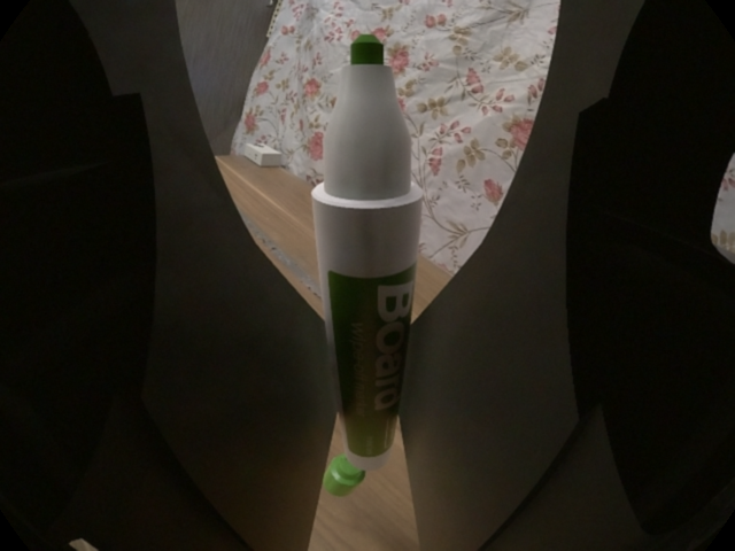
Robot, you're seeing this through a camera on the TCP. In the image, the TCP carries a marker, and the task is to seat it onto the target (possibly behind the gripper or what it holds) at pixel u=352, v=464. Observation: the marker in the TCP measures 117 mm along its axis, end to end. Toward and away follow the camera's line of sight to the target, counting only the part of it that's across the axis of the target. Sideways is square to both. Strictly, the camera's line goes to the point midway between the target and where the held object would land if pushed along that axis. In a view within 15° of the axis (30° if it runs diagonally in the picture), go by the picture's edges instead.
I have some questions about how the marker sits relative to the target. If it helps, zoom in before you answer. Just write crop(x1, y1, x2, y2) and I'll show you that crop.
crop(320, 390, 450, 520)
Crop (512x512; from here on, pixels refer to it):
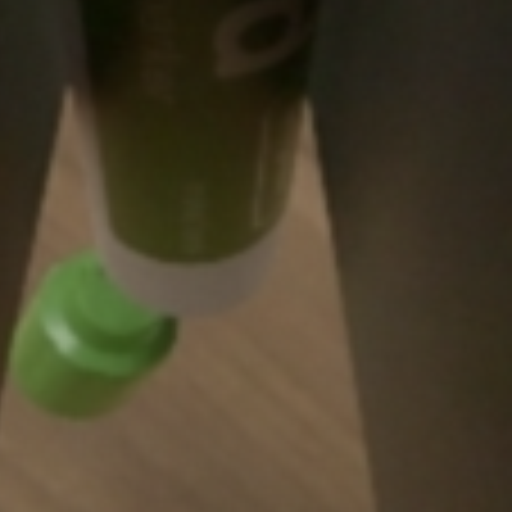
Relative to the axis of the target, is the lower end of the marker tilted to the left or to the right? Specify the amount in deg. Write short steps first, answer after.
Lower end at (189, 237)
30 mm back along its center line: (188, 77)
If it were straight, that would be at (298, 81)
The difference has a component of 92.8 px to the left
At about 13.42 px/mm, that's 92.8 / 13.42 = 6.9 mm
Its top leans asin(6.9 / 30) = 13° that way, so its lower end points to the right
=> 13 deg right
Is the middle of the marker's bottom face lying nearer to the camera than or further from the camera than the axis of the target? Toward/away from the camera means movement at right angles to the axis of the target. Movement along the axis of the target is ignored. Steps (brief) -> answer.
Lower end at (189, 237), target at (124, 292)
Gap along the axis ≈ 24.1 mm
Pushed straight on, it lands at (129, 318)
Its miss has a component of 20.1 px nearer to the camera
Scale that way ≈ 7.96 px/mm
Offset = 20.1 / 7.96 = 2.5 mm
=> nearer
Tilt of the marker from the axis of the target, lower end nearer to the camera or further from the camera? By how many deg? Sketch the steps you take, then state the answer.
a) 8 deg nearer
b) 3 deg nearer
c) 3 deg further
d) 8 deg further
Lower end at (189, 237)
30 mm back along its center line: (188, 77)
If it were straight, that would be at (298, 81)
The difference has a component of 46.0 px nearer to the camera
At about 10.75 px/mm, that's 46.0 / 10.75 = 4.3 mm
Its top leans asin(4.3 / 30) = 8° that way, so its lower end points further from the camera
=> d
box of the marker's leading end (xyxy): [96, 159, 281, 320]
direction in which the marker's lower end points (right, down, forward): [0.00, 0.84, 0.54]
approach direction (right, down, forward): [-0.27, 0.81, 0.52]
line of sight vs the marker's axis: 24 deg
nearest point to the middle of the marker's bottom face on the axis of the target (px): (183, 206)
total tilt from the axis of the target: 16 deg
